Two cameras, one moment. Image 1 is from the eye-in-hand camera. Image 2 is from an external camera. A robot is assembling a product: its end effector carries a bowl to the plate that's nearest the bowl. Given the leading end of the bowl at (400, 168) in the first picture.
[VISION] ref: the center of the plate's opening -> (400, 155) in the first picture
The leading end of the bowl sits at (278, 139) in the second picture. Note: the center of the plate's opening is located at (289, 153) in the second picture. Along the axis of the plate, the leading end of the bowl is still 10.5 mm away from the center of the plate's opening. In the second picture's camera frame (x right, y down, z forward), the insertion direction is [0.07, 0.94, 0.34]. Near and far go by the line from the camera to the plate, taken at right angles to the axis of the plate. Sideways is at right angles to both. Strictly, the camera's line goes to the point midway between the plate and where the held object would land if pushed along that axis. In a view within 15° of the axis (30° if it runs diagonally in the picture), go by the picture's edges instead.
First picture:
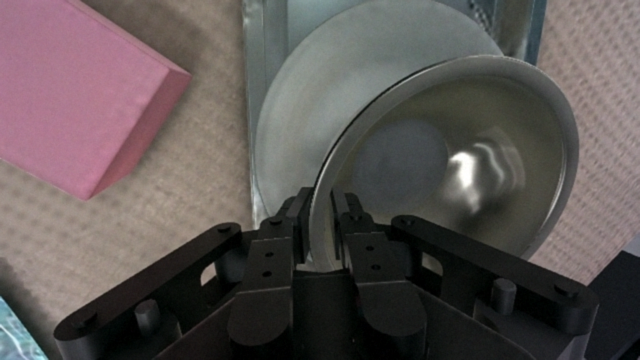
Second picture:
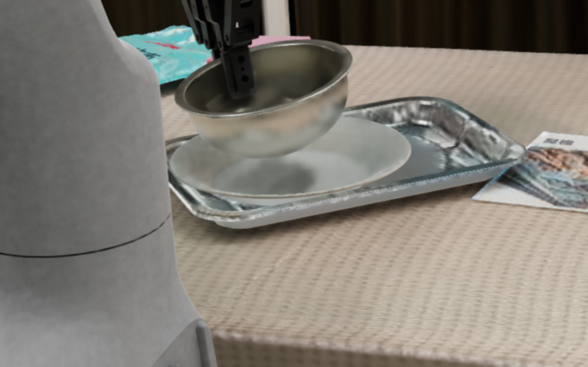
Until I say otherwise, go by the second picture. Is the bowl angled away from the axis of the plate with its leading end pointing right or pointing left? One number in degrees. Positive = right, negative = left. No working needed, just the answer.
9
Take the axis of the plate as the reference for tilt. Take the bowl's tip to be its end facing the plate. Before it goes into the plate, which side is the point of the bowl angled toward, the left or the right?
It's angled toward the right.
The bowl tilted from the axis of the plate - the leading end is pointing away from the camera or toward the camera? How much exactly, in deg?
Away, 4°
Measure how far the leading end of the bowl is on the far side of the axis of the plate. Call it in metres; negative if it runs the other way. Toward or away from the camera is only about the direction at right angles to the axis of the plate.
0.0023
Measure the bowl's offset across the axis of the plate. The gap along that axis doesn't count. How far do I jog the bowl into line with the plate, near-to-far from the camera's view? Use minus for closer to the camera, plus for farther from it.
-2.3 mm
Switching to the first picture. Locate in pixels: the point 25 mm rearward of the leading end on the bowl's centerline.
(420, 186)
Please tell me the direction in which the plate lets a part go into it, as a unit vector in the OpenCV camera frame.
[-0.20, -0.26, 0.94]
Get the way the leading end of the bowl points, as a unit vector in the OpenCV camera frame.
[-0.22, -0.41, 0.88]
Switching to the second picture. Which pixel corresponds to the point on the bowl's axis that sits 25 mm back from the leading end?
(271, 110)
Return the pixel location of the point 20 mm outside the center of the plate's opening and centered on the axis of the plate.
(287, 128)
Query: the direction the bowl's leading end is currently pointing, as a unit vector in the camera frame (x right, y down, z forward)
[0.22, 0.89, 0.41]
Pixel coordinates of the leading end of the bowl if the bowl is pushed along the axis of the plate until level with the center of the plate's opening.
(279, 152)
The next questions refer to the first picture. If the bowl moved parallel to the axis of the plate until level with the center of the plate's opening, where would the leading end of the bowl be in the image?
(392, 165)
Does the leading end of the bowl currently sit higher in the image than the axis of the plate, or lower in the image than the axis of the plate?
Lower
